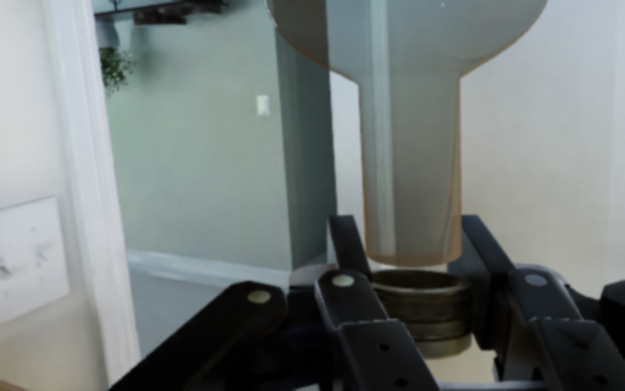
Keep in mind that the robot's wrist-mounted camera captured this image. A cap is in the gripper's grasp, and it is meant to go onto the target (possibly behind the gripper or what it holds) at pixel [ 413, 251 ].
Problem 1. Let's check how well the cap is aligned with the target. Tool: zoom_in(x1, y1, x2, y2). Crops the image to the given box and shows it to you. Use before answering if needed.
zoom_in(320, 200, 510, 390)
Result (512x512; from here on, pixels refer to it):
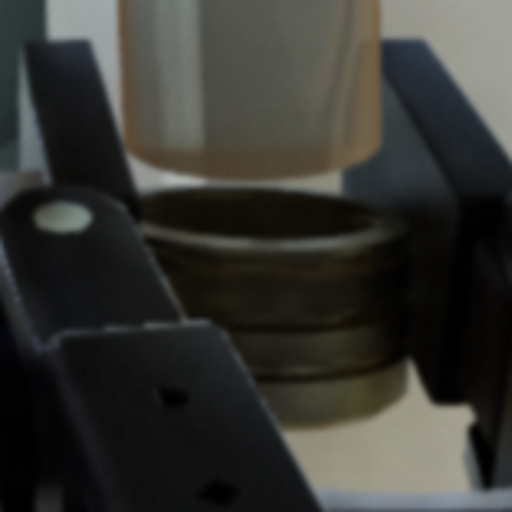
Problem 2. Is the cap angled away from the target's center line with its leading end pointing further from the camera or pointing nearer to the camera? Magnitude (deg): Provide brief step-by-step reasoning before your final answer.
Leading end at [251, 211]
10 mm back along its center line: [248, 312]
If it were straight, that would be at [253, 306]
The difference has a component of 6.7 px nearer to the camera
At about 4.21 px/mm, that's 6.7 / 4.21 = 1.6 mm
Its tail end leans asin(1.6 / 10) = 9° that way, so its leading end points further from the camera
Answer: further, 9°
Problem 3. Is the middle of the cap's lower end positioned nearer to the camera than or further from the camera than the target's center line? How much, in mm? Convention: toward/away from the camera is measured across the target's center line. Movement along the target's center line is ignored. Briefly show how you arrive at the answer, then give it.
Leading end at [251, 211], target at [250, 138]
Gap along the axis ≈ 7.3 mm
Pushed straight on, it lands at [249, 140]
Its miss has a component of 2.3 px nearer to the camera
Scale that way ≈ 3.22 px/mm
Offset = 2.3 / 3.22 = 0.7 mm
Answer: nearer, 0.7 mm
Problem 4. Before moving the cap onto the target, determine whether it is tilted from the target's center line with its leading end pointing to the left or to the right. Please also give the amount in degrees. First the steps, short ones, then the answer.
Leading end at [251, 211]
10 mm back along its center line: [248, 312]
If it were straight, that would be at [253, 306]
The difference has a component of 4.9 px to the left
At about 10.19 px/mm, that's 4.9 / 10.19 = 0.5 mm
Its tail end leans asin(0.5 / 10) = 3° that way, so its leading end points to the right
Answer: right, 3°
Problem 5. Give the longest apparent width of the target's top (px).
259 px
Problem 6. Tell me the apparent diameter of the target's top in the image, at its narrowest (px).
80 px
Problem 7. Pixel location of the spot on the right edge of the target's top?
[382, 136]
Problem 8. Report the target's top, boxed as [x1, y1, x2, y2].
[123, 101, 381, 181]
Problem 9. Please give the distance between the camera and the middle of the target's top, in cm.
15.7 cm
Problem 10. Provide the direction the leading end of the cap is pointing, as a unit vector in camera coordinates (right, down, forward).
[0.01, -1.00, -0.07]
